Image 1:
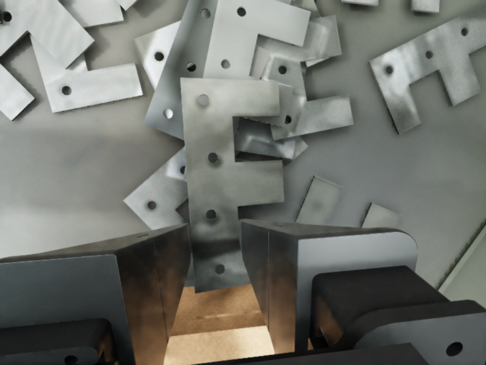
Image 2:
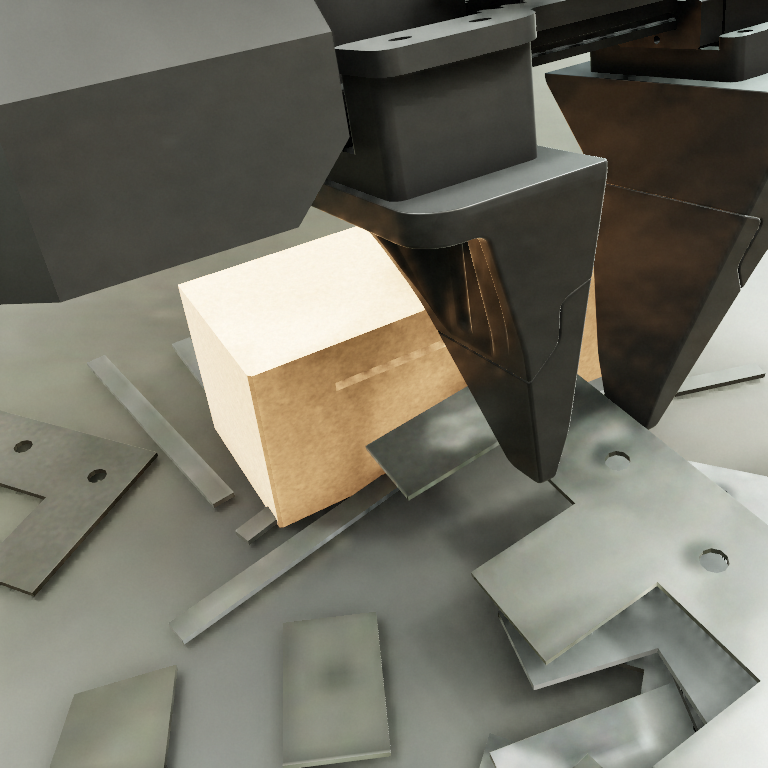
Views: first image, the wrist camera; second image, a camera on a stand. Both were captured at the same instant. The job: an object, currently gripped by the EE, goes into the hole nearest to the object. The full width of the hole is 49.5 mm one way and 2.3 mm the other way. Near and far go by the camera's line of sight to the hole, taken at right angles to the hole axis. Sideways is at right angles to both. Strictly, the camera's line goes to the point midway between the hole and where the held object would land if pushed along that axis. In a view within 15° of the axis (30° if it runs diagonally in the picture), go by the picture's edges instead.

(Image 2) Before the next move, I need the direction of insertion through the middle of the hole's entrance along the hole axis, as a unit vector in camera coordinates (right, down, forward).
[-0.50, -0.51, 0.70]
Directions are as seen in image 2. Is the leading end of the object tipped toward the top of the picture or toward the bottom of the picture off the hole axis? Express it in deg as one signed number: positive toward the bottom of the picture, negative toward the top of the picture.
-1
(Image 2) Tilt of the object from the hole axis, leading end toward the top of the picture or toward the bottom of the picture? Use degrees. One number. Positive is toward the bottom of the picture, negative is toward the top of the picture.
-1
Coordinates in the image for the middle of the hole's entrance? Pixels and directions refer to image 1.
(244, 313)
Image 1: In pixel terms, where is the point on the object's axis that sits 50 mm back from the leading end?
(237, 186)
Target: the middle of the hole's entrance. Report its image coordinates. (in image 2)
(429, 349)
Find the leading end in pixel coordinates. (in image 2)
(455, 395)
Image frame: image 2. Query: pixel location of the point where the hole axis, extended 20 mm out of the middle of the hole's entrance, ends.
(479, 393)
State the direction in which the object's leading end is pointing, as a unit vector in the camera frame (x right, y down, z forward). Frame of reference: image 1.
[0.06, 1.00, 0.05]
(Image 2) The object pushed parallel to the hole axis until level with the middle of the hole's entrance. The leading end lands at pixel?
(428, 369)
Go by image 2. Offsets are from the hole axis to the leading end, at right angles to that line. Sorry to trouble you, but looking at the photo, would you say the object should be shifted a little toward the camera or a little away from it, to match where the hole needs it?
toward
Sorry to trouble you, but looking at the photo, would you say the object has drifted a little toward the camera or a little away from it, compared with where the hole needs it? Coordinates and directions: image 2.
away
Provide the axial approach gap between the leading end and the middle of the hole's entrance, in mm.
12 mm
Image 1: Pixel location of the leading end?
(243, 284)
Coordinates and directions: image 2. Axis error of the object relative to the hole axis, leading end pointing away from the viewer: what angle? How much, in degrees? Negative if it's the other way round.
-2
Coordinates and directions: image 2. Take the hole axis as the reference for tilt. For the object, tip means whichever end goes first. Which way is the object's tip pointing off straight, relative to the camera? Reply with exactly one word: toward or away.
toward
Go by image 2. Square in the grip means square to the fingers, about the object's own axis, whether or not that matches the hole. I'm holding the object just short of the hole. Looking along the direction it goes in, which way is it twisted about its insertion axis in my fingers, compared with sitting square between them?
Counterclockwise
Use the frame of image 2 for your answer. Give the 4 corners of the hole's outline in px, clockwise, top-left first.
(335, 383), (514, 311), (513, 318), (336, 391)
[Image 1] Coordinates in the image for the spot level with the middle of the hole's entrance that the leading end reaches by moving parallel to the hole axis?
(244, 306)
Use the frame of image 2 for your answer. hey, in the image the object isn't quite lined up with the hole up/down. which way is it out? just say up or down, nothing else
down
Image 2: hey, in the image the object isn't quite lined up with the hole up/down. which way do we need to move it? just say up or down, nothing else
up
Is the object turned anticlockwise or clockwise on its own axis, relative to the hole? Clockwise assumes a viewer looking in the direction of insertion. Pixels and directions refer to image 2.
Anticlockwise
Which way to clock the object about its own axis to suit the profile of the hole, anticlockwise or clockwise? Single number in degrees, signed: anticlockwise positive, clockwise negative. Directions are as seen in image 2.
-9
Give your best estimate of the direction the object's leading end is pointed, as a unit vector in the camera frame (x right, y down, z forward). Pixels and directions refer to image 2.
[-0.51, -0.54, 0.67]
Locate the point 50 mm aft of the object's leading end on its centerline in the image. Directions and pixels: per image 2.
(607, 541)
